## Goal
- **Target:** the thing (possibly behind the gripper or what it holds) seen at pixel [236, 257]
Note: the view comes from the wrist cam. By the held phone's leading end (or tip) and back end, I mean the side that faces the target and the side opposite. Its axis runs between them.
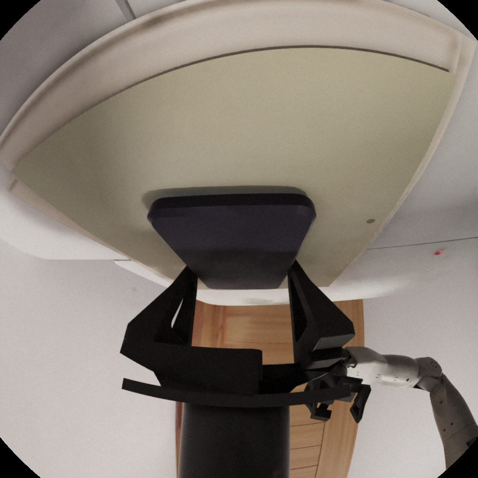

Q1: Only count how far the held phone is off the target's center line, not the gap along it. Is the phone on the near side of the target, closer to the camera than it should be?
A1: Yes
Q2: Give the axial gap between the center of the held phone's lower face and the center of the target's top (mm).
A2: 3 mm
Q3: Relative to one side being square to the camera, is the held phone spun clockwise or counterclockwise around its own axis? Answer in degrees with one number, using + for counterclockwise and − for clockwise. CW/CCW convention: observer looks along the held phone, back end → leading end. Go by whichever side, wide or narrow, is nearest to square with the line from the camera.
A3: 4
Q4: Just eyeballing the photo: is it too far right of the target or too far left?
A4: It's too far right.
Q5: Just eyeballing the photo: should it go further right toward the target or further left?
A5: It should go further left.
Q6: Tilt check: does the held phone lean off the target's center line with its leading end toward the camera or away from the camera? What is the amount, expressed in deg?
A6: Away, 1 degree
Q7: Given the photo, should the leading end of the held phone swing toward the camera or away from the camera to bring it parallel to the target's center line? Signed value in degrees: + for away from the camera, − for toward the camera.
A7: -1
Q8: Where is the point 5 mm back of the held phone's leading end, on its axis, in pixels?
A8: (238, 262)
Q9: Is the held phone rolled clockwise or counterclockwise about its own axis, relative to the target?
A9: Clockwise
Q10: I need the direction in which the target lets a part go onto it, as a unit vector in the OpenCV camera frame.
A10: [0.03, -0.91, 0.41]
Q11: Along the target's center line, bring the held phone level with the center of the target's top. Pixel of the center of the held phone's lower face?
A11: (239, 251)
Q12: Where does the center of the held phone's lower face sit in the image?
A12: (238, 255)
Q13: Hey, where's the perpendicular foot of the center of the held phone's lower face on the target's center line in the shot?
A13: (236, 261)
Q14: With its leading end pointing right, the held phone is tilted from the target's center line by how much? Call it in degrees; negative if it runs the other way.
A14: -1
